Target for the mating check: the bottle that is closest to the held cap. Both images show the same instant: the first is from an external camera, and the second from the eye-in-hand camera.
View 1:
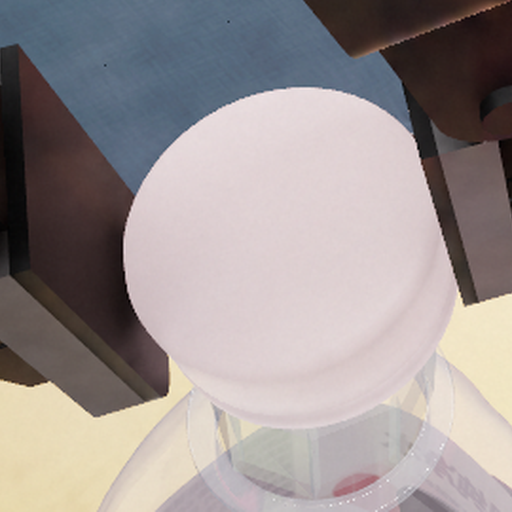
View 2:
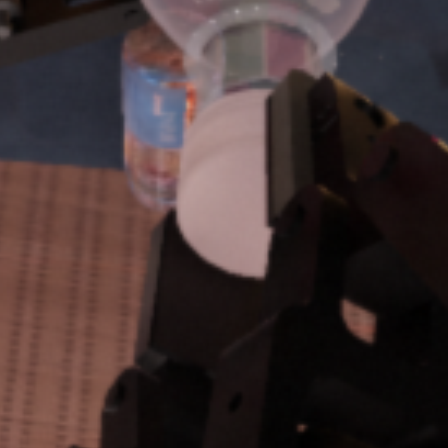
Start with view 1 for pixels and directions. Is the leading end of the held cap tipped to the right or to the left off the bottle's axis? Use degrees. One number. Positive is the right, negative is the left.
11
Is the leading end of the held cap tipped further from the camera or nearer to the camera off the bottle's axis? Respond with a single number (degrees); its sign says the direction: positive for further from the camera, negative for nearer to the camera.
12
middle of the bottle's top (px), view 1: (319, 333)
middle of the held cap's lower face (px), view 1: (314, 282)
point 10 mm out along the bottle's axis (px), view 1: (318, 282)
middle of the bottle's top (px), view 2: (262, 119)
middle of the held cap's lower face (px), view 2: (264, 158)
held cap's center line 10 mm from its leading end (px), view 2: (264, 191)
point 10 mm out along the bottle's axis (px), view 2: (263, 159)
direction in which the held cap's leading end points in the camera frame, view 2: [0.04, -0.58, 0.81]
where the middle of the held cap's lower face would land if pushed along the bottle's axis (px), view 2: (263, 118)
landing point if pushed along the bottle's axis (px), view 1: (316, 332)
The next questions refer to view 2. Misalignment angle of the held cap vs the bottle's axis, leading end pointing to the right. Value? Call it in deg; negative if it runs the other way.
1
